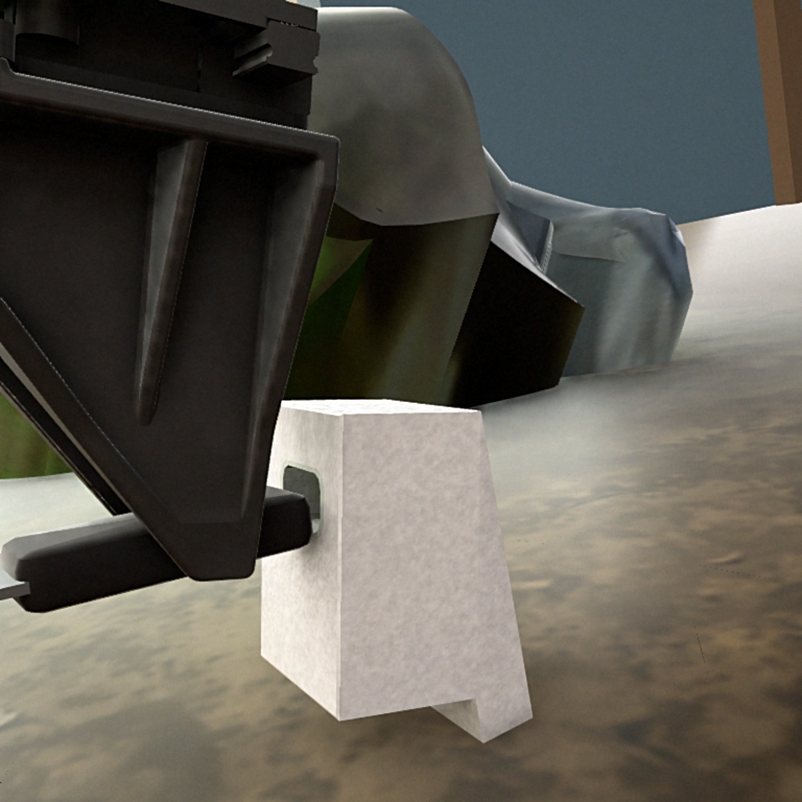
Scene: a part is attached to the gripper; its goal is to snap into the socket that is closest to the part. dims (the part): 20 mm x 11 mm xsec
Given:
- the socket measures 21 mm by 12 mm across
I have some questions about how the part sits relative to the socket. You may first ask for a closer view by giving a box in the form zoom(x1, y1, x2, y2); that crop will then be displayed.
zoom(0, 220, 470, 690)
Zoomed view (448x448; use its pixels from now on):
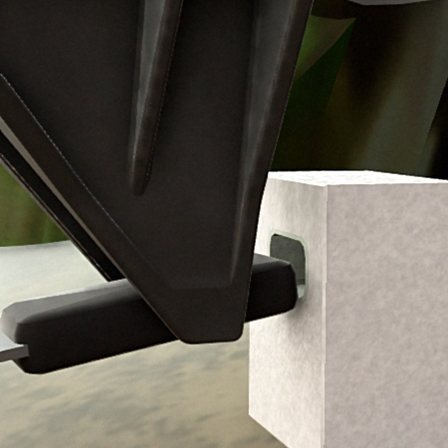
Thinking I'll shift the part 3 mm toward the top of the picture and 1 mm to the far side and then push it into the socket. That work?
Not yet. Swing the part's rear end 8° toward the top of the picture and 4° to the far side, pivoting on its leading end. Then make that move, and guide it straight in.
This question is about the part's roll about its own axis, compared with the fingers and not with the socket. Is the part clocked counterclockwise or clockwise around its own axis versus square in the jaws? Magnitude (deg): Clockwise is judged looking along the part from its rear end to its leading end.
Counterclockwise, 1°
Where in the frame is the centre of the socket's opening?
(286, 264)
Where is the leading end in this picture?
(281, 278)
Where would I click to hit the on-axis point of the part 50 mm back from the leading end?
(41, 334)
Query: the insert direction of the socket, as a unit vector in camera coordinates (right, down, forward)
[0.89, -0.01, 0.45]
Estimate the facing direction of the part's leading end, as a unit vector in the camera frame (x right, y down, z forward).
[0.84, -0.15, 0.53]
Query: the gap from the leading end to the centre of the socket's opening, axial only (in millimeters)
2 mm
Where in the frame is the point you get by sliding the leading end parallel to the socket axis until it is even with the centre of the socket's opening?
(289, 278)
